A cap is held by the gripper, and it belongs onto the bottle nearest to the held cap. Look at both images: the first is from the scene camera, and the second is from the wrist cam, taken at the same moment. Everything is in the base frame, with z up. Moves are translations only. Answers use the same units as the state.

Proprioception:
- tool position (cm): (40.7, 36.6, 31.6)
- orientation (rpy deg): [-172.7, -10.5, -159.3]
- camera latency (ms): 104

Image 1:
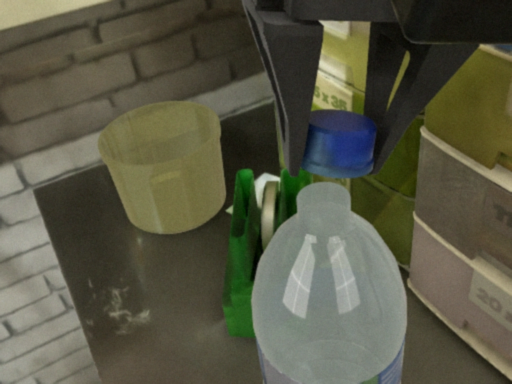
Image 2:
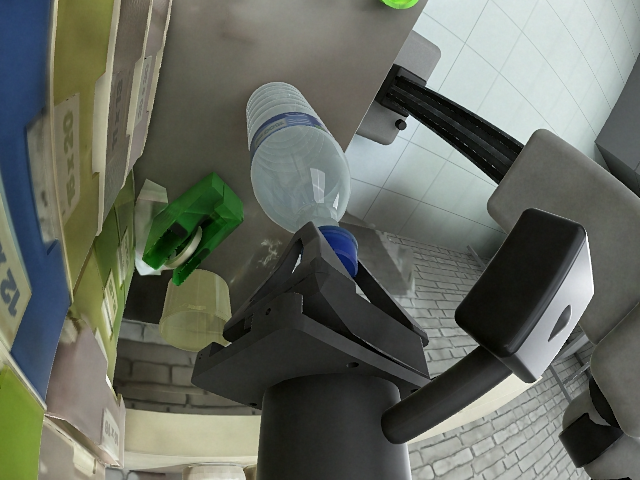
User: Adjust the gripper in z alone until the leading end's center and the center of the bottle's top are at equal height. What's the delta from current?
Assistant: (0.0, 0.0, -2.3)
